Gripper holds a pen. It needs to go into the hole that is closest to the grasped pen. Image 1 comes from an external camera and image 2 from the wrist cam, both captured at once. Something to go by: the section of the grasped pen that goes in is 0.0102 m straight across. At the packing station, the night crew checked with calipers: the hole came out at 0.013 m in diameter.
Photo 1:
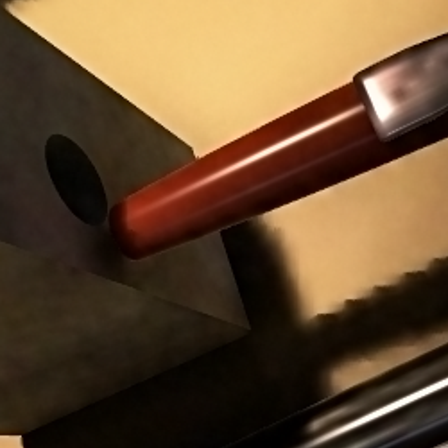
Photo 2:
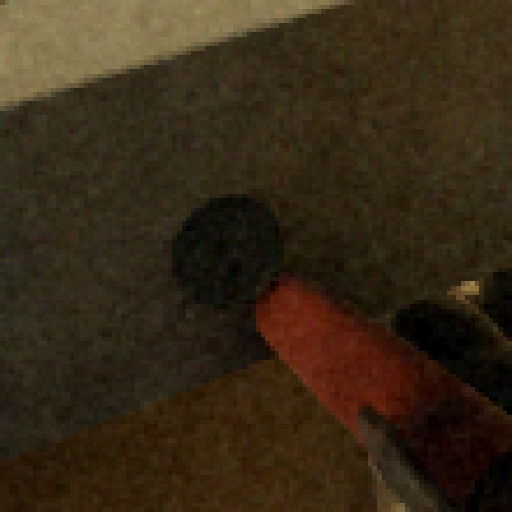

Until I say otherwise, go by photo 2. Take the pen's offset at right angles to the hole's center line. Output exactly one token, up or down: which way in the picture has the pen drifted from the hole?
down
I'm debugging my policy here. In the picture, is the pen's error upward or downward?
Downward
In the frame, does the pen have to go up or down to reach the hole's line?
It has to go up in the frame.
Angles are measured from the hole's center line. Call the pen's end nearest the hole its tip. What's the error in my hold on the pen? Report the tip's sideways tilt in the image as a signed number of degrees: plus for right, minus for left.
-3.1°
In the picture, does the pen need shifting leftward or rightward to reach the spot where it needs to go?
It needs shifting leftward.
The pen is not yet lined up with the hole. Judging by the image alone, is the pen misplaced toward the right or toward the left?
Toward the right
